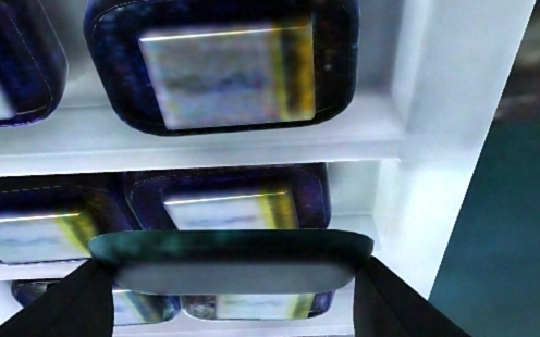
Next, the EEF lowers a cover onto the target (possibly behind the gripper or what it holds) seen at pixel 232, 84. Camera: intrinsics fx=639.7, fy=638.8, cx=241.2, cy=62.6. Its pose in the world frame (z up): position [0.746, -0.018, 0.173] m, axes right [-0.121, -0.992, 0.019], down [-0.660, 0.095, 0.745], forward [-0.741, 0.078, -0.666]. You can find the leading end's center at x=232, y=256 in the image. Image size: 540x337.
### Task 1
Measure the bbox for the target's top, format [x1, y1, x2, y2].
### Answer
[133, 23, 316, 134]

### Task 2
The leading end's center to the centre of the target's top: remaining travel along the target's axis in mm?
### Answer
23.3 mm

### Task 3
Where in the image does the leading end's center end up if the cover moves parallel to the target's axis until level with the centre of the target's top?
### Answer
x=231, y=146

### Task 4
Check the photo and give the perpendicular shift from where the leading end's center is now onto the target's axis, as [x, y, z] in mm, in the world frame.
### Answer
[19.0, -2.7, 0.0]

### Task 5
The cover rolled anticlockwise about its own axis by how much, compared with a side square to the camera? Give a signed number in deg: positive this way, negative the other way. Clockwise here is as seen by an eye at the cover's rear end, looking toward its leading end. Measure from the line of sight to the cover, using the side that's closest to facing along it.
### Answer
1

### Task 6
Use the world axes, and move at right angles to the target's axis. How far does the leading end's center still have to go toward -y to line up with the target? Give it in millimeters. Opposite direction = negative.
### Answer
2.7

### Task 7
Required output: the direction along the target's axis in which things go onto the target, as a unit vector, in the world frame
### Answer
[0.00, 0.00, -1.00]

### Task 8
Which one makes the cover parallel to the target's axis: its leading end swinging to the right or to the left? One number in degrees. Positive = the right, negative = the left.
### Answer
-1

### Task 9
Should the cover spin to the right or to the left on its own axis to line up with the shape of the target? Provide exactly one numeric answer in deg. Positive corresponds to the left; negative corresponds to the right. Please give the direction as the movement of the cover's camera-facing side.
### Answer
5

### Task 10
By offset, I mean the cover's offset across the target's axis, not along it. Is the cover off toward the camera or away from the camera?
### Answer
away from the camera

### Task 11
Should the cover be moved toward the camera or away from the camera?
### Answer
toward the camera

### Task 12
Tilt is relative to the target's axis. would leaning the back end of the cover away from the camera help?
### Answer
no

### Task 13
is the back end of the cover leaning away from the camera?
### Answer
yes

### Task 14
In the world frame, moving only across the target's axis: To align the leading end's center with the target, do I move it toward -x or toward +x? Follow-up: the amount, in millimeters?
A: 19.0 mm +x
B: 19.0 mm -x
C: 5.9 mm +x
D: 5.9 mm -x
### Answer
A
